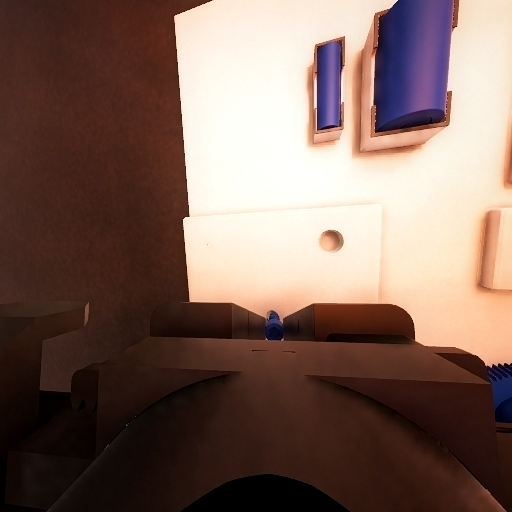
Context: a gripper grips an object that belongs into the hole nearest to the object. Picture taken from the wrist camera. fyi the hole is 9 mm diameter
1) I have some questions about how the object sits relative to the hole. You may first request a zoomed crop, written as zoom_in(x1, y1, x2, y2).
zoom_in(210, 280, 310, 380)
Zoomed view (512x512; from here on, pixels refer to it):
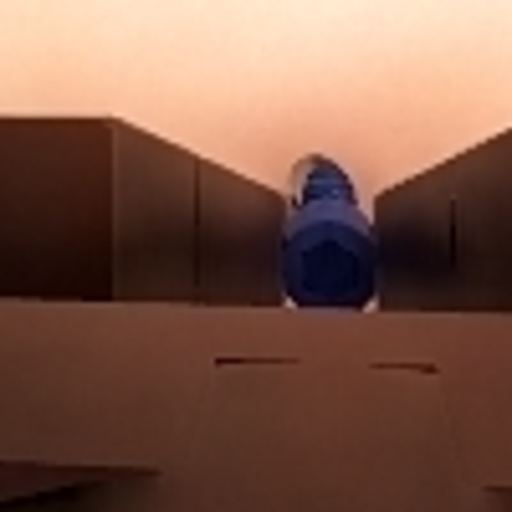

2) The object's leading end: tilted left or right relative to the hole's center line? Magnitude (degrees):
Left, 6°

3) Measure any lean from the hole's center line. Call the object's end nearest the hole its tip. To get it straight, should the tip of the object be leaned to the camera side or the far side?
Lean it 9° to the camera side.

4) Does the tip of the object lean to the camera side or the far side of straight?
It leans to the far side, by 9°.

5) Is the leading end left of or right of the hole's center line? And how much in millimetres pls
Right, 2.1 mm

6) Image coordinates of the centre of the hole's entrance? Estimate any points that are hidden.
x=317, y=183

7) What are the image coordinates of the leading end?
x=329, y=191

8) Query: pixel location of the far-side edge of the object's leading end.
x=320, y=216

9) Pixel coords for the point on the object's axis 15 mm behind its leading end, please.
x=329, y=228

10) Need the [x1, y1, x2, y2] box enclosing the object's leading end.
[302, 165, 355, 218]

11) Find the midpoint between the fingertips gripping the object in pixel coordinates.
x=336, y=230

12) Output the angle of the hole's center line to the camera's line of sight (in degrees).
27°

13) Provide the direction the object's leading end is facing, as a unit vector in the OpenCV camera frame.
[0.10, 0.00, 1.00]

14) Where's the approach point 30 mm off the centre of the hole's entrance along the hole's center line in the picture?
x=279, y=288

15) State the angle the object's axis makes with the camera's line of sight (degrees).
19°

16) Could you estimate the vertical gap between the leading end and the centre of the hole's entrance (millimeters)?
2.1 mm

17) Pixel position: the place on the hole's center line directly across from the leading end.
x=315, y=189

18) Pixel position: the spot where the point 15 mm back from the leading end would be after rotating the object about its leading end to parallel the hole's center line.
x=313, y=240

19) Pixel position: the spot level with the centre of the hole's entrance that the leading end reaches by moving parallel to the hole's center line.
x=331, y=185
